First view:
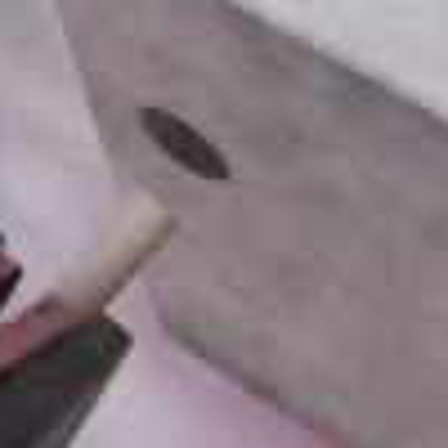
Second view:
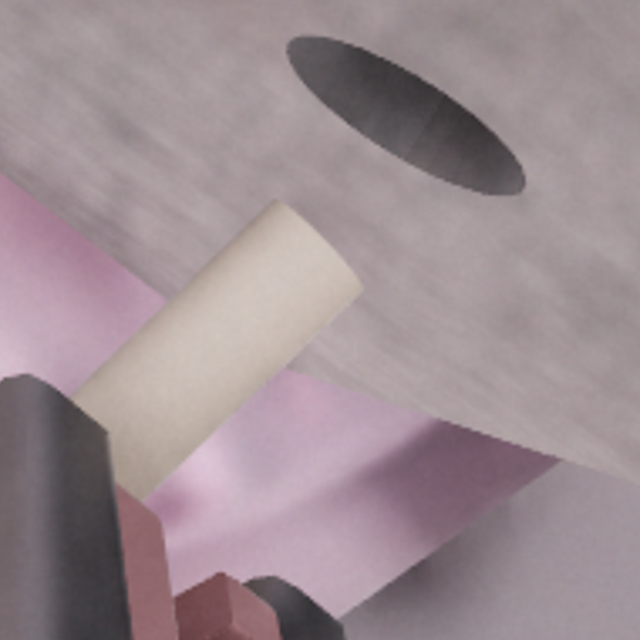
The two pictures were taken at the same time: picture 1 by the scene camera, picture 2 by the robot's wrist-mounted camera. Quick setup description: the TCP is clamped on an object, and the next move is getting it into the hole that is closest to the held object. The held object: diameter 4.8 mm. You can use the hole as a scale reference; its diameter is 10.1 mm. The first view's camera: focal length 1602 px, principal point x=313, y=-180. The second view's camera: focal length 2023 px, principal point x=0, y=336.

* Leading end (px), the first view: x=159, y=206
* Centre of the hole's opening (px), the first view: x=182, y=143
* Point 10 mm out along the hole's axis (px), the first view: x=113, y=233
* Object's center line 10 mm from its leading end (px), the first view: x=80, y=295
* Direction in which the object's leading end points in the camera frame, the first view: [0.65, -0.70, 0.28]
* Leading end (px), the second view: x=317, y=244
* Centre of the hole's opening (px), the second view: x=404, y=117
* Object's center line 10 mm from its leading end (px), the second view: x=126, y=428
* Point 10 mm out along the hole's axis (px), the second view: x=257, y=342
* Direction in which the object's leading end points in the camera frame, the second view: [0.72, -0.69, -0.02]
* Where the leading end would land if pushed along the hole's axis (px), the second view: x=392, y=130
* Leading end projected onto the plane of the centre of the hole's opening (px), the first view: x=194, y=159

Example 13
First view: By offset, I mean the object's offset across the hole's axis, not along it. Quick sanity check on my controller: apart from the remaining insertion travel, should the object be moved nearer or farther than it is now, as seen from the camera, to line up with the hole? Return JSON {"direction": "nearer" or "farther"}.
{"direction": "nearer"}

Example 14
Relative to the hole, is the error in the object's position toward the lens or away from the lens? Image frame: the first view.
Away from the lens

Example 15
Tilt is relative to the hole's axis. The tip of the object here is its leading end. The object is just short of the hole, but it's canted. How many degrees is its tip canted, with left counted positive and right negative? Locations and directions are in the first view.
-4.5°

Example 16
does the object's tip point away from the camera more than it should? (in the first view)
no

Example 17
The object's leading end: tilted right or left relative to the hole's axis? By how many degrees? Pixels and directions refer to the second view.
Right, 12.9°

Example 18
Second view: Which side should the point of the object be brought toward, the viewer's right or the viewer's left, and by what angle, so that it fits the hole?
The viewer's left, 12.9°
